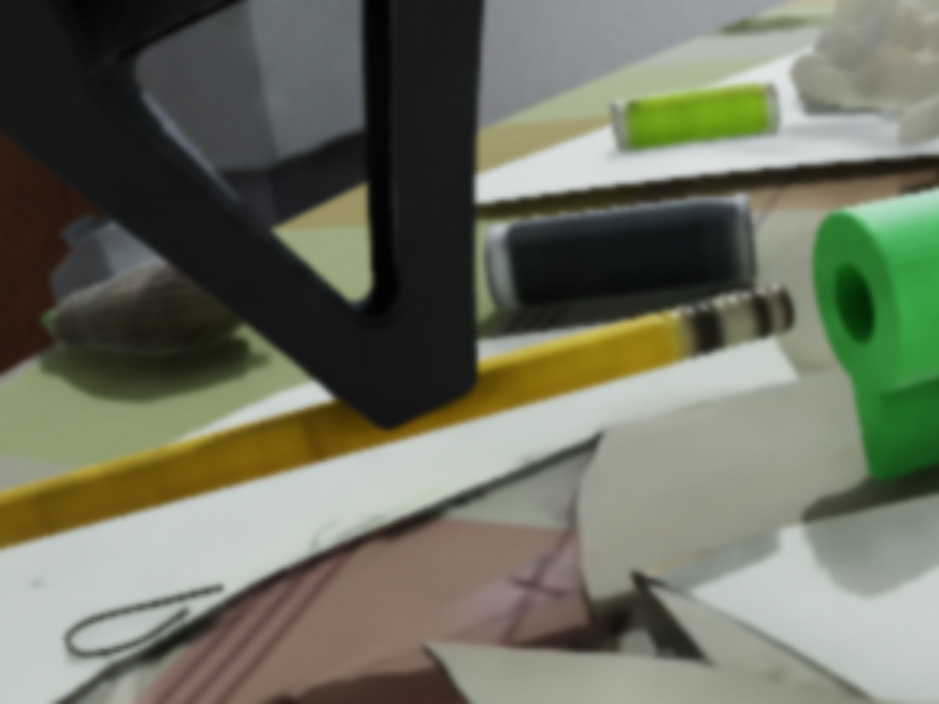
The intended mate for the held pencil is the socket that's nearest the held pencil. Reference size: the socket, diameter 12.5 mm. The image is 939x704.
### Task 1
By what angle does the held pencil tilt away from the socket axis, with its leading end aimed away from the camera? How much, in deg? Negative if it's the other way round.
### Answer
-1
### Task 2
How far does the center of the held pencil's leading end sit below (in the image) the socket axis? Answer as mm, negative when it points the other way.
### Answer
-2
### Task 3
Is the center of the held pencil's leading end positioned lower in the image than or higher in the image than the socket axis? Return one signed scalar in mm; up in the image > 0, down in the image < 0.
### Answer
+2
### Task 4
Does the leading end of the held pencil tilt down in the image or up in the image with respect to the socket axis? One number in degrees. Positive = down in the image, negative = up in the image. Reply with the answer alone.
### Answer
-1
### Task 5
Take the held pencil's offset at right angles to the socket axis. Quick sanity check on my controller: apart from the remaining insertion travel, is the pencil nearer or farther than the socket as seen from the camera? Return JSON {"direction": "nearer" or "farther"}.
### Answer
{"direction": "farther"}
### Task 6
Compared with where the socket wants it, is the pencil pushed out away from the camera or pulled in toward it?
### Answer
Pushed out
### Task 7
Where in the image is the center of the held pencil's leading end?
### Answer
[784, 306]
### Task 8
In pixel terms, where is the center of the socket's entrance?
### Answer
[853, 303]
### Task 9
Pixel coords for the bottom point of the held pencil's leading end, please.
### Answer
[791, 332]
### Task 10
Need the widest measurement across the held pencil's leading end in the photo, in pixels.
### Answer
52 px
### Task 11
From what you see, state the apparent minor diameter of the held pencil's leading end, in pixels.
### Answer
19 px
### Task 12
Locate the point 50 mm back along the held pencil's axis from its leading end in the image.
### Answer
[456, 395]
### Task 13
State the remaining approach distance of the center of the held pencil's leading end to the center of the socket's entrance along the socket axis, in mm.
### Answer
9 mm
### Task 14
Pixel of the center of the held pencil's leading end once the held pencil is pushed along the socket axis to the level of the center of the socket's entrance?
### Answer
[838, 293]
